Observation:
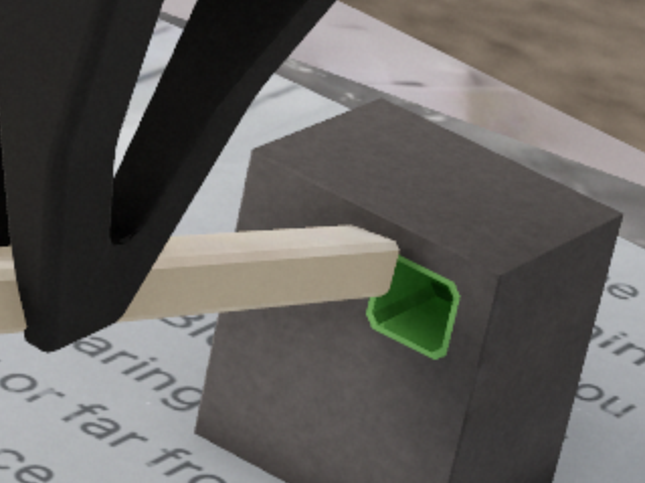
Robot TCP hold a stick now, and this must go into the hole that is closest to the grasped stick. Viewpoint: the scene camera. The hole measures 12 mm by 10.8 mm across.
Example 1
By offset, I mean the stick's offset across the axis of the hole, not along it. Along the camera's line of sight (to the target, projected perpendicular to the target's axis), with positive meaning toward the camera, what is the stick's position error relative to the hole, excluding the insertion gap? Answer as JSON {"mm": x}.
{"mm": -0.6}
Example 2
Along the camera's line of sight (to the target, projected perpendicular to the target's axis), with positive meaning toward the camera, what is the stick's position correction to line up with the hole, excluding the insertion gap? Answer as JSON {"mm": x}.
{"mm": 0.6}
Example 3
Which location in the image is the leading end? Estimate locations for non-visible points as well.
(366, 260)
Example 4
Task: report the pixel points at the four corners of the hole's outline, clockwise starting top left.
(385, 254), (455, 289), (439, 356), (370, 321)
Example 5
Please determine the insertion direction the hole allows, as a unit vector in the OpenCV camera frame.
[0.51, -0.30, 0.81]
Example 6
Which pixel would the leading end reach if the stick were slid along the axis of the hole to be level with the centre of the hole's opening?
(383, 252)
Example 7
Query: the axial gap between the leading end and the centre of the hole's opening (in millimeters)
4.2 mm
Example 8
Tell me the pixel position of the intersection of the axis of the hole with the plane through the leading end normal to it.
(395, 313)
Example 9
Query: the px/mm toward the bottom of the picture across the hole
7.1
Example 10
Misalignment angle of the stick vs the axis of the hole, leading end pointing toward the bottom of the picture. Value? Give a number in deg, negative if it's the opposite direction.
10
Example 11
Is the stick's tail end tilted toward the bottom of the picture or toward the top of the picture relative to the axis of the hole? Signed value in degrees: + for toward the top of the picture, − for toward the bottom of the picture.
10
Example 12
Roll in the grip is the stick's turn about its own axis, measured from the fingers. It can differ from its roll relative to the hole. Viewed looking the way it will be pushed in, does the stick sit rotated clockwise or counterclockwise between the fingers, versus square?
counterclockwise
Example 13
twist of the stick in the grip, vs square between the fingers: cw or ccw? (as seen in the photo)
ccw
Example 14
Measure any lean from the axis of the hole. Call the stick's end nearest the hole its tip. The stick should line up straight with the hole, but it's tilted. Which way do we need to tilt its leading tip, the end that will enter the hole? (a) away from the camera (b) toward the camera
b
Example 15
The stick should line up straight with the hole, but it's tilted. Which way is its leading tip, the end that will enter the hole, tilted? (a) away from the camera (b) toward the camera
a
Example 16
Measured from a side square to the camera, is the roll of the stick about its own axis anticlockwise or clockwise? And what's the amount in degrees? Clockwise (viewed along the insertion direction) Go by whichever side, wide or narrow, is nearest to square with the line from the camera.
clockwise, 22°
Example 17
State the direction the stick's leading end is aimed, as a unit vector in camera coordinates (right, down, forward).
[0.44, -0.08, 0.90]
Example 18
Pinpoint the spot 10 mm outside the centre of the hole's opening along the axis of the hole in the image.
(372, 325)
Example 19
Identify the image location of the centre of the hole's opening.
(412, 305)
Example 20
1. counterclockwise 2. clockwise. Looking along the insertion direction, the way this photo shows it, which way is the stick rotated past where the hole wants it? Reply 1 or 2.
1
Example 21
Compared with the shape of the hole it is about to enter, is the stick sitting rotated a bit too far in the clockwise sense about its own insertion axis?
No
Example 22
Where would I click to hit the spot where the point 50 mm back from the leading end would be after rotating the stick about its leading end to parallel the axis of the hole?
(143, 364)
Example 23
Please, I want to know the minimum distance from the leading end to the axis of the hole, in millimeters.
8.4 mm
